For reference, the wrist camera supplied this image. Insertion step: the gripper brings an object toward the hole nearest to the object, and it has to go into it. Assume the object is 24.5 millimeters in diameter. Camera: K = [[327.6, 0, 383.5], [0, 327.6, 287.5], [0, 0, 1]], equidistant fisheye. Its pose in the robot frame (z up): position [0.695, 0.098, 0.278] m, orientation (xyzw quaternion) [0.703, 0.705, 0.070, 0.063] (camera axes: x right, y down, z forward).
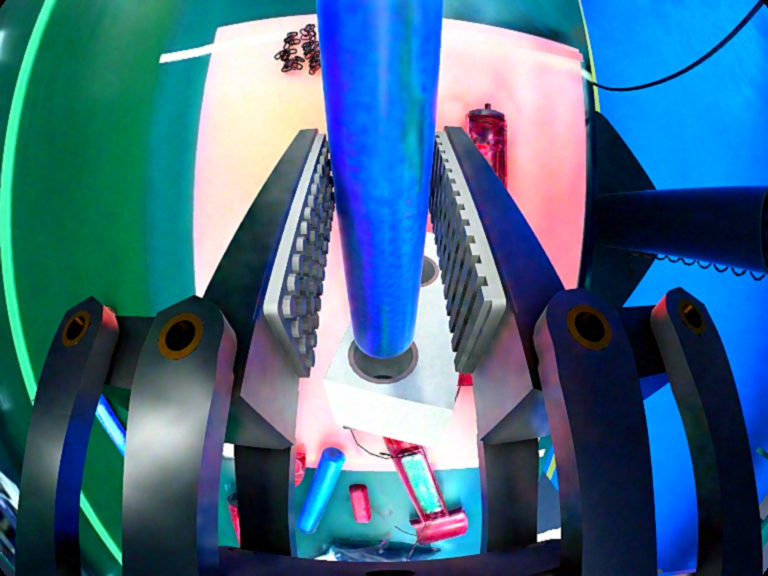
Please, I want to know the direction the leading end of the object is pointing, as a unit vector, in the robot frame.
[0.79, 0.02, -0.62]
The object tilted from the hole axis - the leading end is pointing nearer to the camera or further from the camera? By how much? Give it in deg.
Further, 6 degrees
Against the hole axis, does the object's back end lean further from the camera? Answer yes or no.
No
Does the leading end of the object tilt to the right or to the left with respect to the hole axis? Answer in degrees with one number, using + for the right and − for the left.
+1
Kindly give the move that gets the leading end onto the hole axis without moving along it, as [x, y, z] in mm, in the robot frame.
[-0.1, -0.2, -0.2]
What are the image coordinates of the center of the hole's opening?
(383, 353)
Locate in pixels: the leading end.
(383, 334)
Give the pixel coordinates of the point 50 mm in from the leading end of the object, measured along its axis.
(382, 241)
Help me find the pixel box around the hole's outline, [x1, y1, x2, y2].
[353, 330, 413, 379]
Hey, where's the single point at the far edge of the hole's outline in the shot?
(383, 330)
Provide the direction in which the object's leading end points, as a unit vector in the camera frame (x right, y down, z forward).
[0.01, 0.66, 0.75]
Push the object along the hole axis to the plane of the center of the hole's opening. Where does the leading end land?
(383, 354)
